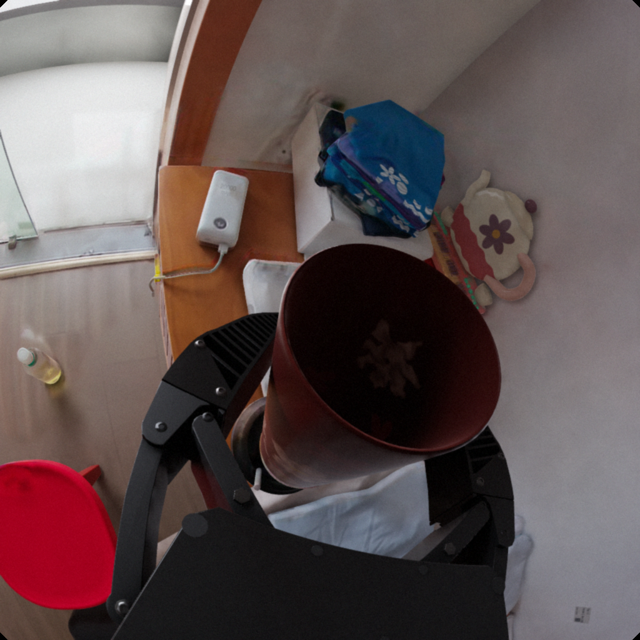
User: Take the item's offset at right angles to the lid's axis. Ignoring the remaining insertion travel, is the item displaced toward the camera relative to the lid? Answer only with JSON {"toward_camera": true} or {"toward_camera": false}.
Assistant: {"toward_camera": false}
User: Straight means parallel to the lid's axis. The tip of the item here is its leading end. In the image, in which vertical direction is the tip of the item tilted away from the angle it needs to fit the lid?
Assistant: Down
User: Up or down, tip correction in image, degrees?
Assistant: Up 14°
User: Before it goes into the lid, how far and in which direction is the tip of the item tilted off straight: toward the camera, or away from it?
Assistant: 13° away from the camera
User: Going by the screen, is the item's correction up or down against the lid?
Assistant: The correction is up on the screen.
